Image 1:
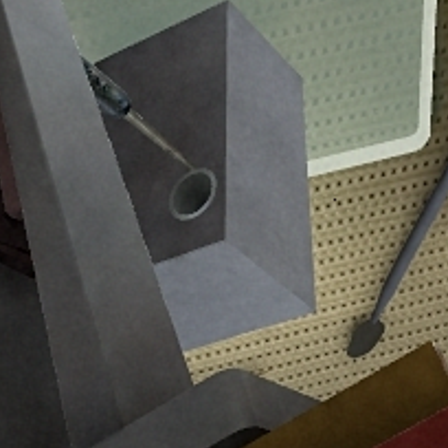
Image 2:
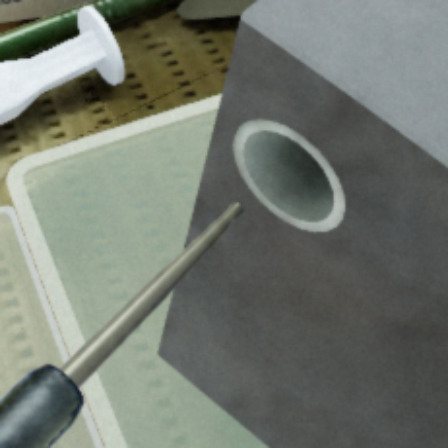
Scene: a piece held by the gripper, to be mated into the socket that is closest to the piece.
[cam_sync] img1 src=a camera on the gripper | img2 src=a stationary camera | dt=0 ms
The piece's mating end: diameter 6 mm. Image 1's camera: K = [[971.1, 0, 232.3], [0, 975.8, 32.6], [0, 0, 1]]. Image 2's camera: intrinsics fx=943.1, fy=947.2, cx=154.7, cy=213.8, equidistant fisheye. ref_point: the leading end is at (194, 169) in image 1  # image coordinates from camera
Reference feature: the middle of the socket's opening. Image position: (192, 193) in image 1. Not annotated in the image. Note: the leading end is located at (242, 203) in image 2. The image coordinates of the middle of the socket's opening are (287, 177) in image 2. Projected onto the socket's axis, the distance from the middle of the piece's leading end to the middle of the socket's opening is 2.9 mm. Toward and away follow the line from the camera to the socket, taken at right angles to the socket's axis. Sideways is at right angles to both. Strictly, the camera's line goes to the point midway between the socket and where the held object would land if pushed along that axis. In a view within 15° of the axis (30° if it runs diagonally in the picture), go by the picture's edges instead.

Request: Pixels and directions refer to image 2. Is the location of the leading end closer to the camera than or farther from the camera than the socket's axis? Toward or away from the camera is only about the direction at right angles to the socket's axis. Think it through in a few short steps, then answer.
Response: Image 2: leading end at (242, 203), socket at (287, 177)
Image 1: leading end at (194, 169), socket at (192, 193)
Let g be the gap along the axis, d the offset away from image 2's camera, and s the offset downward in image 2
s ≈ -1.3 mm
In image 2 it looks 4.8 mm out along the axis: 0.83 g + 0.56 d = 4.8
In image 1 it looks -4.4 mm across the axis (down is positive): -0.83 d + 0.56 s = -4.4
Solving: g = 2.8 mm, d = 4.4 mm
Final answer: farther

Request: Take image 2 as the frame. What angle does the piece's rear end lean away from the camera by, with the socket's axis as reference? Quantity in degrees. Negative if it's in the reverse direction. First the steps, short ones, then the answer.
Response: Leading end at (242, 203)
30 mm back along its center line: (20, 425)
If it were straight, that would be at (18, 422)
The difference has a component of 0.9 px farther from the camera
At about 2.52 px/mm, that's 0.9 / 2.52 = 0.4 mm
Its rear end leans asin(0.4 / 30) = 1° that way, so its leading end points closer to the camera
Final answer: 1
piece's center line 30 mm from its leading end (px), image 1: (106, 95)
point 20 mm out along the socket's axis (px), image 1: (136, 148)
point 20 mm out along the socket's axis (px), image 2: (146, 319)
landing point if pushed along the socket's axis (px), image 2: (260, 185)
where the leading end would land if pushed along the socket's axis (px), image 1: (201, 175)
